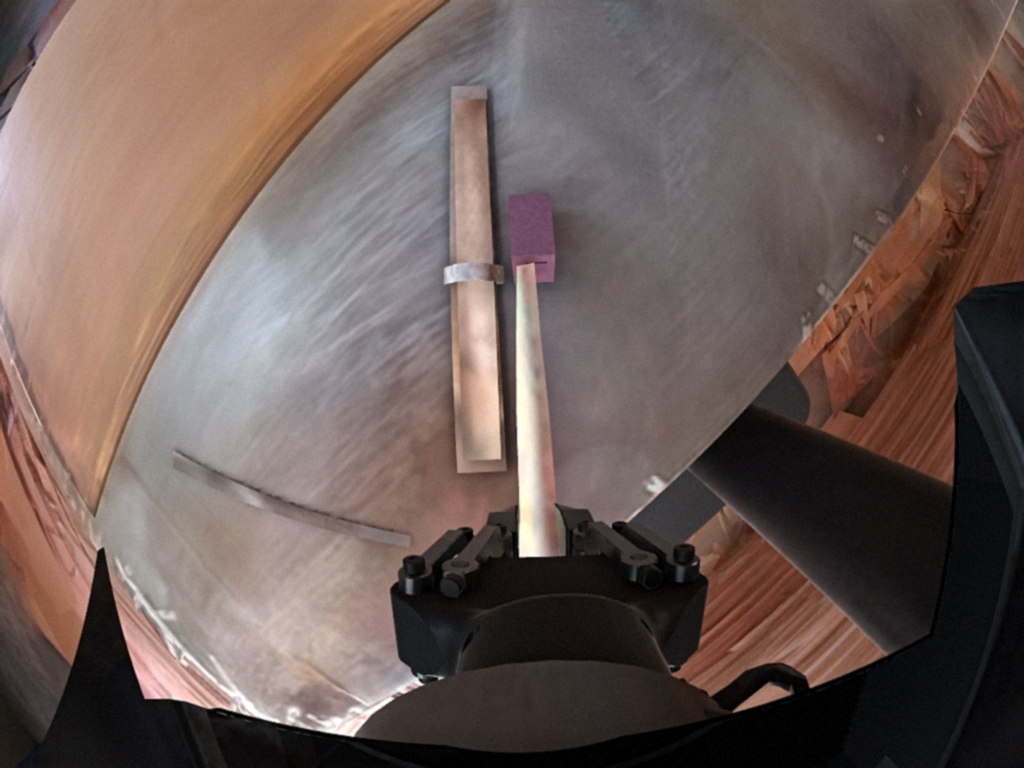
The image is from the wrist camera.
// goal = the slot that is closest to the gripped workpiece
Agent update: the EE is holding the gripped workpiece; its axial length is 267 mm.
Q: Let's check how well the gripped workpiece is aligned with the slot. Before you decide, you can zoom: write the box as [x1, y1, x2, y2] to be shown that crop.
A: [490, 220, 590, 320]
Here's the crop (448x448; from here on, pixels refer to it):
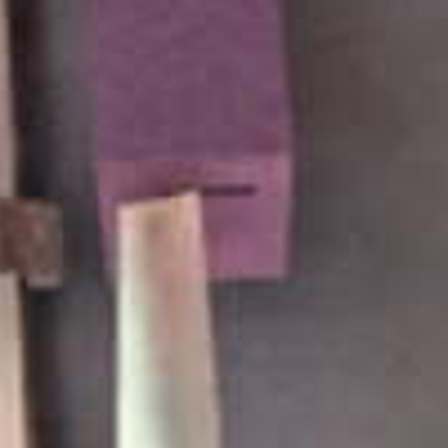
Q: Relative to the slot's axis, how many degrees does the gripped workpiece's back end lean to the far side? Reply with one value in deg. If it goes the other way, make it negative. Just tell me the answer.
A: -9.3
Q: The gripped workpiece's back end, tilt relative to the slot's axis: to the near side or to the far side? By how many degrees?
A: 9.3° to the near side
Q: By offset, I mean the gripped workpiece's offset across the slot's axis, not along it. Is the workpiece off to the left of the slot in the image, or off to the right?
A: It's off to the left.
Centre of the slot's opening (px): (207, 191)
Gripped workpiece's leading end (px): (158, 199)
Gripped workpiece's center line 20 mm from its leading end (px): (164, 308)
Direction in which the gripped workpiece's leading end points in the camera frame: [-0.02, -0.92, 0.39]
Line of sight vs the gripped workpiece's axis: 52.1°
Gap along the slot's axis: 1.1 mm
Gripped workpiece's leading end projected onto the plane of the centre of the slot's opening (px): (158, 193)
